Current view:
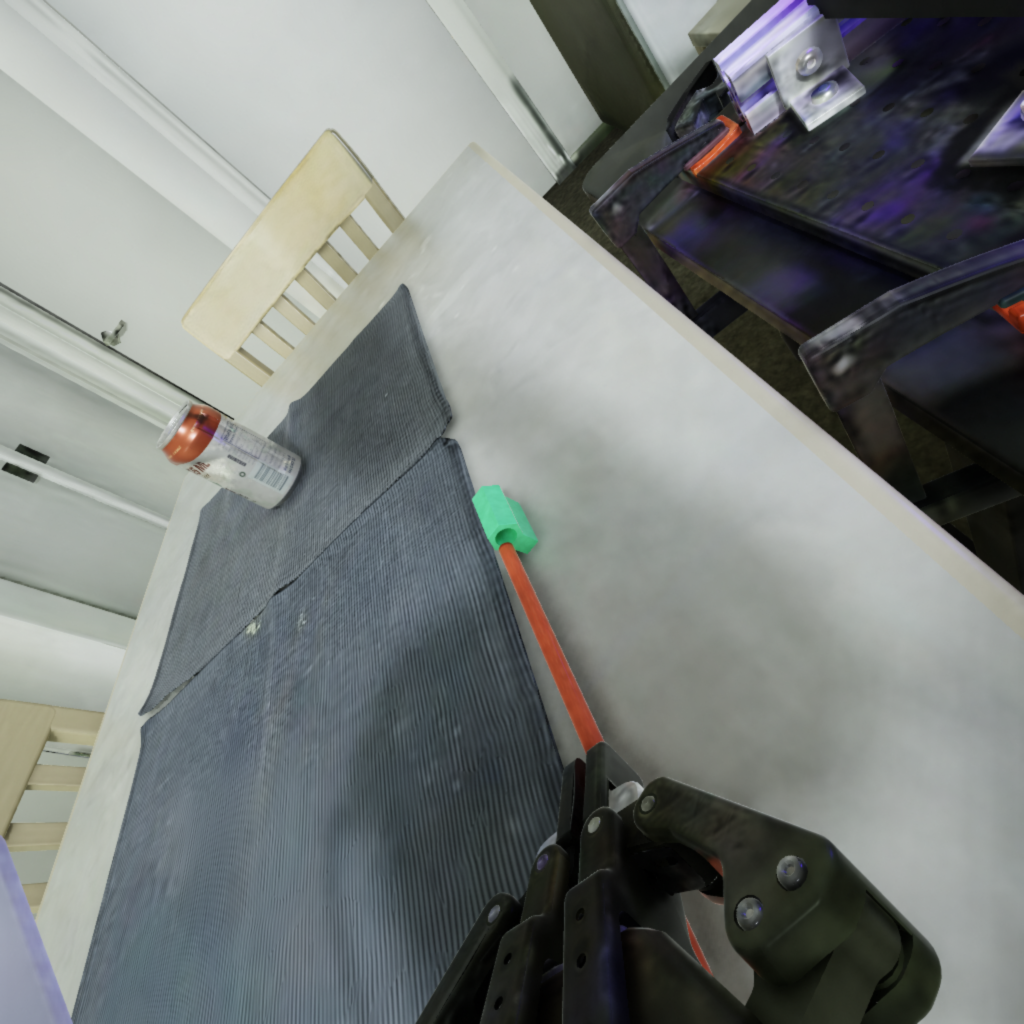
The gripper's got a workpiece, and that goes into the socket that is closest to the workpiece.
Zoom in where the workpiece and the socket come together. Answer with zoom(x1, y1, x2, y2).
zoom(450, 500, 550, 600)
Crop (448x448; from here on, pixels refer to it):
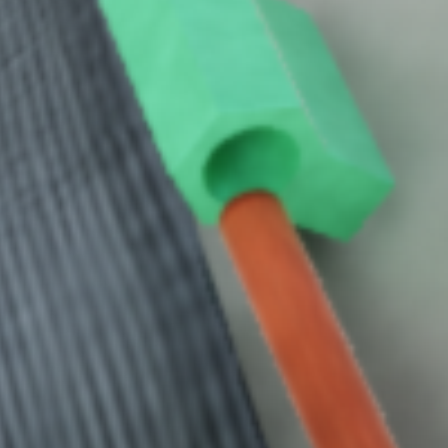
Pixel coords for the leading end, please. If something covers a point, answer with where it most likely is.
[249, 213]
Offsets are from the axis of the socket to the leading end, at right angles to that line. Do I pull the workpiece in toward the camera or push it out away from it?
Pull it in toward the camera, 5.4 mm.
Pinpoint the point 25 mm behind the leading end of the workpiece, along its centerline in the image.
[316, 362]
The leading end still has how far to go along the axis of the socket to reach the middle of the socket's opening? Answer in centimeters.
0.15 cm
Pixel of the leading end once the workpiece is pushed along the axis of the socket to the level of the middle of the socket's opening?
[246, 205]
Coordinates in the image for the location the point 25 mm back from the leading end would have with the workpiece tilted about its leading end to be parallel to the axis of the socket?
[314, 362]
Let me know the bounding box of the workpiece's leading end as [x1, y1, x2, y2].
[216, 186, 283, 240]
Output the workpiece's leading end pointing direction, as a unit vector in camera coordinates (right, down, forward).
[-0.30, -0.60, 0.74]
